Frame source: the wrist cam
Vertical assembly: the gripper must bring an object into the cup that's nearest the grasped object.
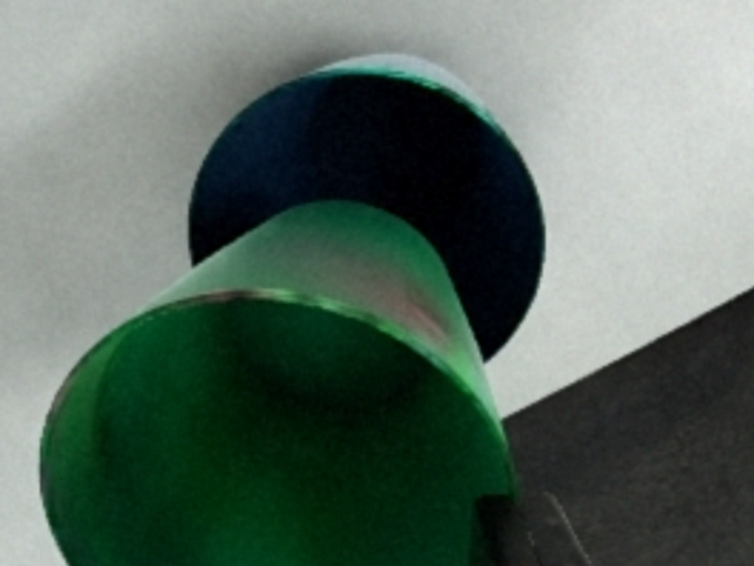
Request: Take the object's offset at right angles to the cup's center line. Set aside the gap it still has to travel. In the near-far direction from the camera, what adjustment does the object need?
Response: Move it nearer the camera.

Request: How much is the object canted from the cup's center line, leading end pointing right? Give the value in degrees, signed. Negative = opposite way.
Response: 0

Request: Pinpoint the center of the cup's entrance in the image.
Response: [363, 245]

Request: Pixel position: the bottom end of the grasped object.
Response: [339, 309]

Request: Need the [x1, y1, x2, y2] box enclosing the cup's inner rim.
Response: [194, 73, 540, 397]

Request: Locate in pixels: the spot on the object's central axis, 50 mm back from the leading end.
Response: [305, 424]

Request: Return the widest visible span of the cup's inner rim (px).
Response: 349 px

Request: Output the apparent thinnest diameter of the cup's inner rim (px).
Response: 321 px

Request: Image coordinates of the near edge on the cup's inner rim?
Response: [408, 79]

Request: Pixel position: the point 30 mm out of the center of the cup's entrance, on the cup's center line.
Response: [348, 304]

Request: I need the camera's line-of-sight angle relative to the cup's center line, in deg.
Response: 23 degrees

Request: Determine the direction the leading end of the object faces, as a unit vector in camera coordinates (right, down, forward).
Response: [0.16, -0.41, 0.90]

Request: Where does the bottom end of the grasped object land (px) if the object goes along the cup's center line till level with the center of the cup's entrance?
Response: [339, 308]
